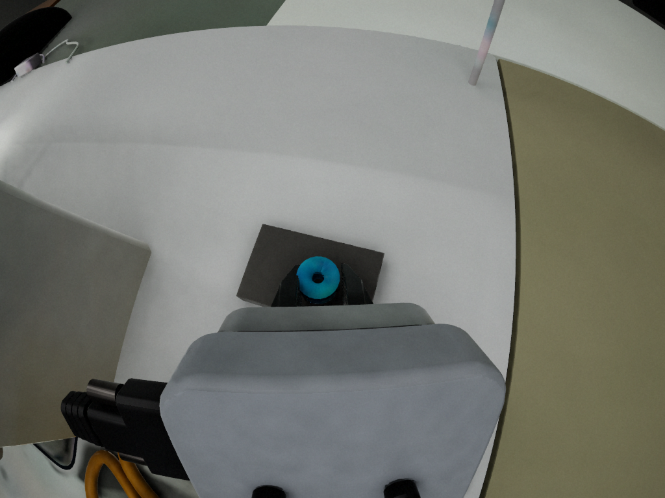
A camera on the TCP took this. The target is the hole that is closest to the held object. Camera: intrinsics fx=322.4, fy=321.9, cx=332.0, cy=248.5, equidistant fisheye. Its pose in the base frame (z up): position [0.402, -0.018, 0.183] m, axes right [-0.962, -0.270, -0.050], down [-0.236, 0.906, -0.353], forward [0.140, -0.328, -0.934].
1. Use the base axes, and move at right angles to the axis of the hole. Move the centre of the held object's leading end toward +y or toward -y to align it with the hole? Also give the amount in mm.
0.1 mm -y
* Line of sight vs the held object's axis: 12°

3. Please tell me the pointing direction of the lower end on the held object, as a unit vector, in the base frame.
[0.08, -0.02, -1.00]
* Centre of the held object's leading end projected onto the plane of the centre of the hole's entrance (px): [320, 288]
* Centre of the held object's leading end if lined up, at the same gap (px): [318, 284]
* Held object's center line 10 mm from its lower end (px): [318, 280]

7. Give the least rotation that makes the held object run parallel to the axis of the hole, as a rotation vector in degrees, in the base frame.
[1, 5, 0]
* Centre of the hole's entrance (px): [320, 288]

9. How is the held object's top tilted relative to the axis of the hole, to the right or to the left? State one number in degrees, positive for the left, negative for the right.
-4

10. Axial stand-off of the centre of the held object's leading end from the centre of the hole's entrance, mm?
Hard to tell when looking along the axis: about 0 to 15 mm. A look from the side would help.

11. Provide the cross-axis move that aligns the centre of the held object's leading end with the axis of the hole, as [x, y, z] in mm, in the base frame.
[-0.1, -0.1, 0.0]
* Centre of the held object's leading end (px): [318, 284]
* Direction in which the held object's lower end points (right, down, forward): [-0.02, 0.31, 0.95]
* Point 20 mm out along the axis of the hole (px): [316, 278]
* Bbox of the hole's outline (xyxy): [301, 269, 339, 307]
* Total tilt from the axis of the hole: 5°
